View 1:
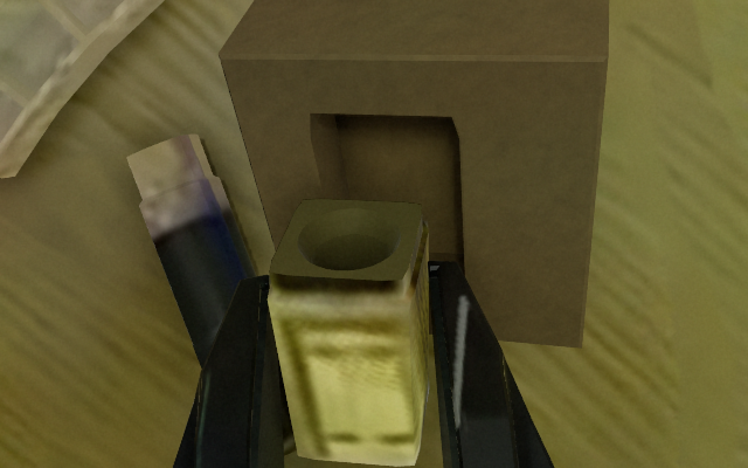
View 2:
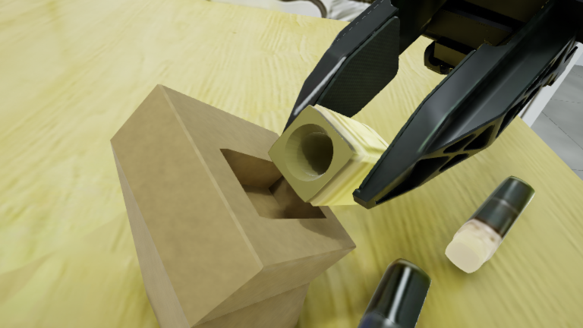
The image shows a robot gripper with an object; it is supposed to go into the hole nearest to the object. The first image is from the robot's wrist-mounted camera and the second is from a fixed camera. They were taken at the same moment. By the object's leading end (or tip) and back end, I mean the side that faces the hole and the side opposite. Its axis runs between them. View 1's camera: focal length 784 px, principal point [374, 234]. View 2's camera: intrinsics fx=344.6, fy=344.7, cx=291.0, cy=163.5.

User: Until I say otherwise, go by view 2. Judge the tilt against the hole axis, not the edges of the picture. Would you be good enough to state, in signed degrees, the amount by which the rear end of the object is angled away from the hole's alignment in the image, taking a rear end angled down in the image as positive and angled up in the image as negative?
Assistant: -6°
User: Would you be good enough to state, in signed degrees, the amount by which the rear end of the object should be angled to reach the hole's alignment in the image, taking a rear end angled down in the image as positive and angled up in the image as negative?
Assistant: +6°
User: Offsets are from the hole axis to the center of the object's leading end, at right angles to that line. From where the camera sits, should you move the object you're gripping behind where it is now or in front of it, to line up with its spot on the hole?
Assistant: In front
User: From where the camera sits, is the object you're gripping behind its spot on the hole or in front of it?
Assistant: Behind
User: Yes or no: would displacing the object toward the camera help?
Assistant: Yes
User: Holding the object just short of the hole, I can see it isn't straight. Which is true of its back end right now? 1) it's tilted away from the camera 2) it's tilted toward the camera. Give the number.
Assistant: 2
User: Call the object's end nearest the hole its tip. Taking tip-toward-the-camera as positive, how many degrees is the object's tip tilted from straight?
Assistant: -5 degrees
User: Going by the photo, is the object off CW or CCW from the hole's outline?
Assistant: It's off 2° CW.
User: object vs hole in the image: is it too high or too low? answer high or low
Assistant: low
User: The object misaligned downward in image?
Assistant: Yes
